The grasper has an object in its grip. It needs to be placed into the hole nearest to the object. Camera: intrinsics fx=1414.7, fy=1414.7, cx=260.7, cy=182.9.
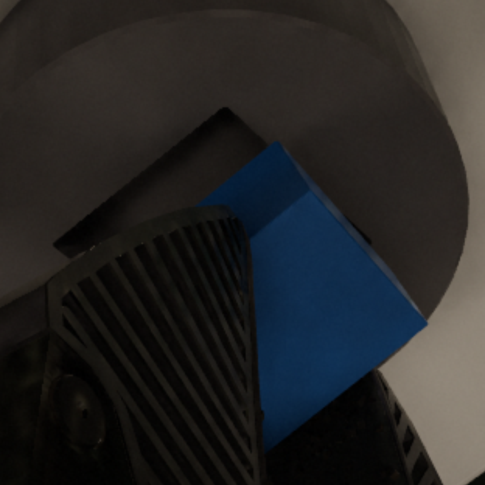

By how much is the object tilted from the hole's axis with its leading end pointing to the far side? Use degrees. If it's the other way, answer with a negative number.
5
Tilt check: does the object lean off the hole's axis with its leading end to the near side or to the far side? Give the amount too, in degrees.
far side, 5°
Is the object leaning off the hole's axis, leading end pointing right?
no
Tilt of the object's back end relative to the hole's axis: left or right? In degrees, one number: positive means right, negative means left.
10
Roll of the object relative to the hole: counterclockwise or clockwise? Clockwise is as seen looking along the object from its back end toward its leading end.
clockwise
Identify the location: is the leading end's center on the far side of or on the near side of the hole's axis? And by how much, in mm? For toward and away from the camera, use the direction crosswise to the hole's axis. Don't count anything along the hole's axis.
near side, 0.1 mm
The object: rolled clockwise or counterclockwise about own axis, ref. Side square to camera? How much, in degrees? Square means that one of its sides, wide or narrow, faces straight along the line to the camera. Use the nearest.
counterclockwise, 13°
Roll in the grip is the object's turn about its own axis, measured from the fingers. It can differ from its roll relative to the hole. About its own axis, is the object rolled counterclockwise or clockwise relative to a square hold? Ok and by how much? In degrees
counterclockwise, 1°
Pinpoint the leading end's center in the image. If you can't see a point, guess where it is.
[254, 272]
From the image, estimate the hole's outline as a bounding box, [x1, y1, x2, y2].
[51, 105, 373, 365]
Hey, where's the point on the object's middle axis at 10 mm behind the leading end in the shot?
[279, 320]
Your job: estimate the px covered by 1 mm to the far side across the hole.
6.8
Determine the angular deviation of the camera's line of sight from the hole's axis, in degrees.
38°
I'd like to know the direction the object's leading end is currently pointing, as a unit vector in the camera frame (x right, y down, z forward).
[-0.28, -0.46, 0.84]
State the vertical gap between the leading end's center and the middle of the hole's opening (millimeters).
6.8 mm
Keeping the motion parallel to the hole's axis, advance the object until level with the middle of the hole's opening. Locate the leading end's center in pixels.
[247, 237]
